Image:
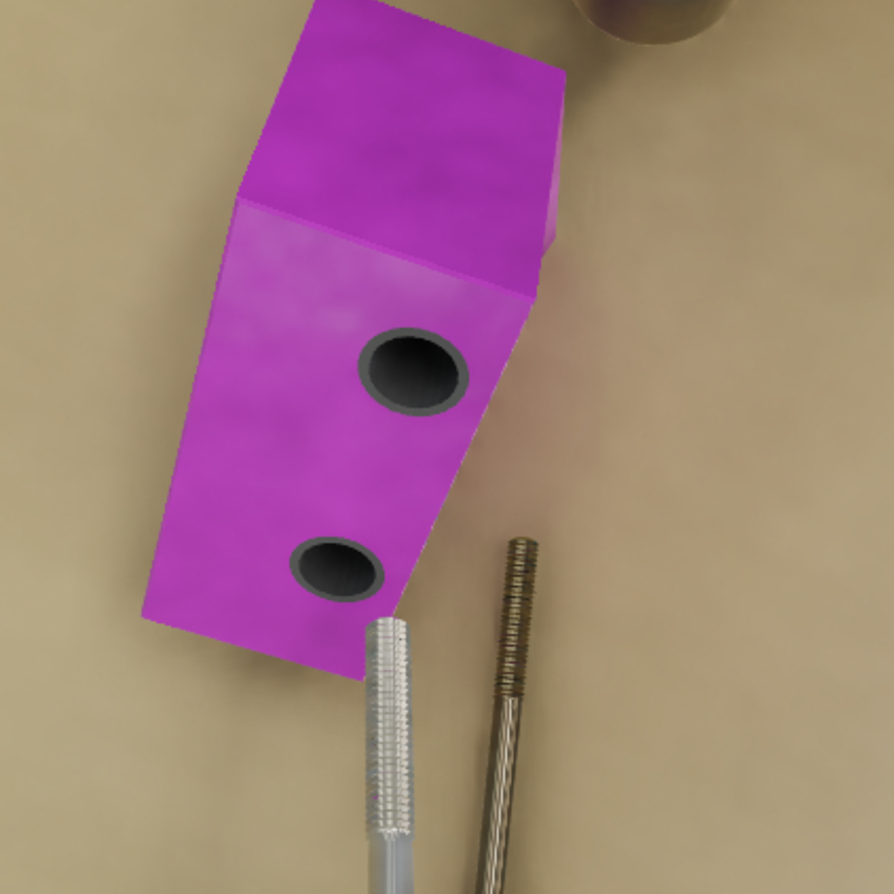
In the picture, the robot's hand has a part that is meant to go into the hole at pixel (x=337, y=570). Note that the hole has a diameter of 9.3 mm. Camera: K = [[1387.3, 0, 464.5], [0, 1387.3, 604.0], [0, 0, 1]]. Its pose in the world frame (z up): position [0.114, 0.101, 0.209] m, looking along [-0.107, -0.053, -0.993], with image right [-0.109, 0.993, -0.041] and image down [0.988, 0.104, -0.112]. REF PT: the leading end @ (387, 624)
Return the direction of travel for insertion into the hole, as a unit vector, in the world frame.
[-0.82, 0.00, -0.57]

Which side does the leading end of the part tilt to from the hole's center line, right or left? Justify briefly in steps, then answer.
Leading end at (387, 624)
20 mm back along its center line: (389, 798)
If it were straight, that would be at (356, 783)
The difference has a component of 36.7 px right
At about 10.45 px/mm, that's 36.7 / 10.45 = 3.5 mm
Its rear end leans asin(3.5 / 20) = 10° that way, so its leading end points left
Final answer: Left

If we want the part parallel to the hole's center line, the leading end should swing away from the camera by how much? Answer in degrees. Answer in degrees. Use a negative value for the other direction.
6

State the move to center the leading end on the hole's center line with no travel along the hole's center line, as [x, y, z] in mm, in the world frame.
[6.8, -9.0, -9.7]

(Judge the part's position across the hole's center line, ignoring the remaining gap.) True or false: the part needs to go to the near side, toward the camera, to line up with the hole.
False

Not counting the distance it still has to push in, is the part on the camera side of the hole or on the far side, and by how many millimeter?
On the camera side, 13.2 mm.
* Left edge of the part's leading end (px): (365, 623)
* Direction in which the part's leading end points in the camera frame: [-0.04, -0.83, 0.55]
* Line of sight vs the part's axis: 57°
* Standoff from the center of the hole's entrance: 17.6 mm
